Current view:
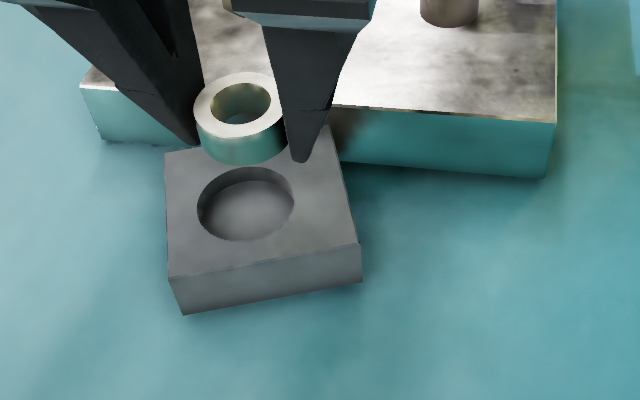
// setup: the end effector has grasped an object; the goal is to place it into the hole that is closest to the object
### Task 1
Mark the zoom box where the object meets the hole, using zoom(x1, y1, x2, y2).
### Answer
zoom(180, 50, 410, 280)
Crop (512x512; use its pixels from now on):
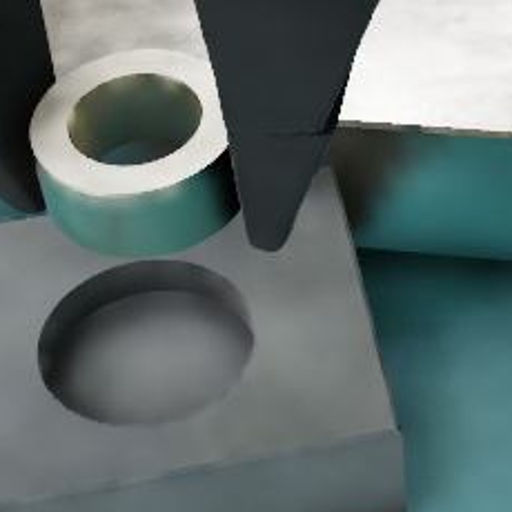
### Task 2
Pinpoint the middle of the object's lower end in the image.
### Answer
(149, 183)
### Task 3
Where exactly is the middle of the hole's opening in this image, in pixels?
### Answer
(145, 339)
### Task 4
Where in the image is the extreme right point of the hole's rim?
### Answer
(252, 314)
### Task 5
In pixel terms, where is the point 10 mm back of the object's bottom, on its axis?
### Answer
(135, 121)
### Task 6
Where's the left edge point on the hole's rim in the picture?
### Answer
(37, 364)
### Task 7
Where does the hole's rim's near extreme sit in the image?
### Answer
(164, 422)
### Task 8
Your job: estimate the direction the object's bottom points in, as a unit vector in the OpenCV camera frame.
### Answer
[0.08, 0.64, 0.76]
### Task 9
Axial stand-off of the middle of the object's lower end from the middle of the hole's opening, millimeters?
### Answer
22.2 mm
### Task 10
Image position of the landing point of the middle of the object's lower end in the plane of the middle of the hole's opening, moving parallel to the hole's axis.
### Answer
(176, 306)
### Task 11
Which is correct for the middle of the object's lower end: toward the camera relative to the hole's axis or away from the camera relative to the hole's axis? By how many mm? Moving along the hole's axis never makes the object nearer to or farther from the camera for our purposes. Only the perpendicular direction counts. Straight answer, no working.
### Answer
Away, 4.4 mm
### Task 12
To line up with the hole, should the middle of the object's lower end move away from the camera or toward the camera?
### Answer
Toward
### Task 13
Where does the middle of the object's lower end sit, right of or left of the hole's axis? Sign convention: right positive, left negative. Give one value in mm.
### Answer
4.8
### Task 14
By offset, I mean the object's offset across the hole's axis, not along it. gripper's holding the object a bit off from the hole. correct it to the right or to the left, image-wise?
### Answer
to the left
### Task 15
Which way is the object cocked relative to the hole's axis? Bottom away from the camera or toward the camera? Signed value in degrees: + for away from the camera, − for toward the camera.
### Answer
1
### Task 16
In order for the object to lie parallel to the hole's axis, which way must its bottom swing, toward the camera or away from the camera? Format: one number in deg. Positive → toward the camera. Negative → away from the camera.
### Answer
1
